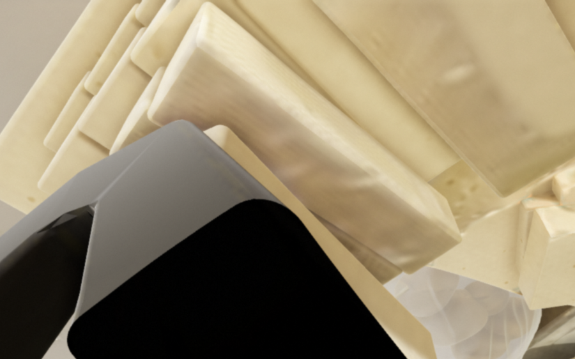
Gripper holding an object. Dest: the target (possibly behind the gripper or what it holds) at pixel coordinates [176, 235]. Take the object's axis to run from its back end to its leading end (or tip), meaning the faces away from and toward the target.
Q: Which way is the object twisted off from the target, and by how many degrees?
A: Clockwise, 7°
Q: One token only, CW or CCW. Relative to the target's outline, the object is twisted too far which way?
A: CW
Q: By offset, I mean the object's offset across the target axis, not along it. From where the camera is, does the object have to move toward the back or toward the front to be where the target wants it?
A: back
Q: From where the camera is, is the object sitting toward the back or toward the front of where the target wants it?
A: front
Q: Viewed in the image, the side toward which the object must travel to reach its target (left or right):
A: Left
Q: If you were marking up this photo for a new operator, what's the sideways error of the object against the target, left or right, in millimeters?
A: Right, 19.7 mm
